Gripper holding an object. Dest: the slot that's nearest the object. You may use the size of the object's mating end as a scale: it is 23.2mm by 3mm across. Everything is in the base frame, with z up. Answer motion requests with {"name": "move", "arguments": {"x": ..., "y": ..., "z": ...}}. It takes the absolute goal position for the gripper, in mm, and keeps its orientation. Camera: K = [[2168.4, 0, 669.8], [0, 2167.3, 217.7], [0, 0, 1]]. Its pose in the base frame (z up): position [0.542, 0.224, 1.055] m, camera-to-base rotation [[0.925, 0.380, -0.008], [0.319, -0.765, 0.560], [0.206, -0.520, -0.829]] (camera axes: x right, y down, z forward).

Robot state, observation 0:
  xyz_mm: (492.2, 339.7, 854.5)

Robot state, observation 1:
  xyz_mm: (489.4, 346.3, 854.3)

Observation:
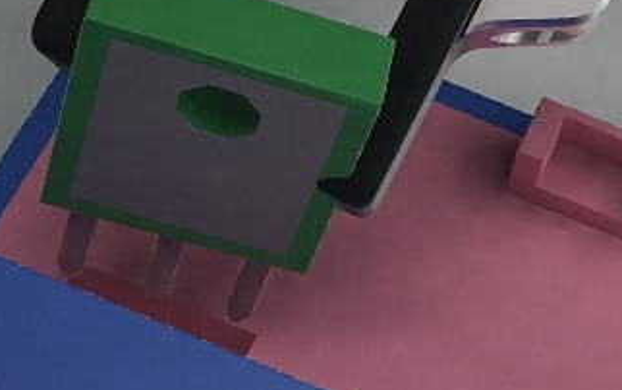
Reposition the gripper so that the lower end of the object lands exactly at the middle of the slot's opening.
{"name": "move", "arguments": {"x": 489.7, "y": 346.3, "z": 851.5}}
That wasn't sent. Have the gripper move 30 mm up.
{"name": "move", "arguments": {"x": 489.4, "y": 346.3, "z": 884.3}}
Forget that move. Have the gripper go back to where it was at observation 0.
{"name": "move", "arguments": {"x": 492.2, "y": 339.7, "z": 854.5}}
